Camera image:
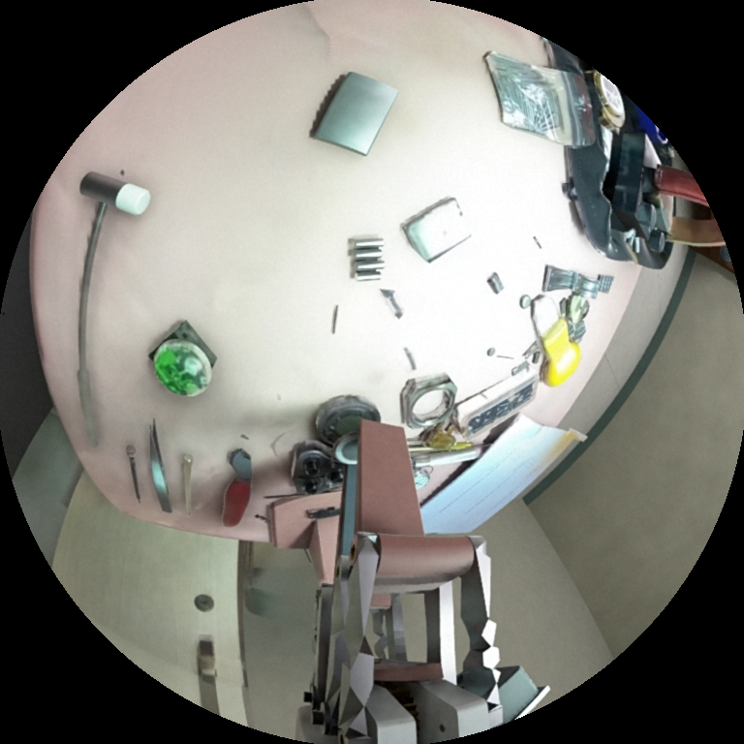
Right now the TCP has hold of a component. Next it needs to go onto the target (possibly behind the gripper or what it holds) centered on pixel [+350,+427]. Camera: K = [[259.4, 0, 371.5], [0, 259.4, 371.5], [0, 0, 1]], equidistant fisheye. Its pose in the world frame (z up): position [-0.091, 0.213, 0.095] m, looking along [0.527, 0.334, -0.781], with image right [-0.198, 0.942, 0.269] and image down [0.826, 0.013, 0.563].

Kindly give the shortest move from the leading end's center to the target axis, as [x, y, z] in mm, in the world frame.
[-3.9, -1.7, 0.0]
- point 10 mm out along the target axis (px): [354, 442]

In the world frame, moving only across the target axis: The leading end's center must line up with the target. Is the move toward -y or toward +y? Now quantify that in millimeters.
2 mm -y
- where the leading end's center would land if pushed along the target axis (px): [352, 432]

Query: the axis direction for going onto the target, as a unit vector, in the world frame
[0.00, 0.00, -1.00]
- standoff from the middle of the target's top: 9 mm

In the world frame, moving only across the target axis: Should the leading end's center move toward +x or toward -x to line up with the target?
-x

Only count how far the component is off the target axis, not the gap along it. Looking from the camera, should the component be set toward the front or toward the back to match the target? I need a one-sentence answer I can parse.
It should be set toward the front.

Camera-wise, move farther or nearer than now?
Nearer

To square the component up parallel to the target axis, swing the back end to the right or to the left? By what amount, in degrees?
1.7 deg right

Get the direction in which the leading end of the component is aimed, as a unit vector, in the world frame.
[0.01, 0.04, -1.00]
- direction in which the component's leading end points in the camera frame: [-0.24, -0.55, 0.80]
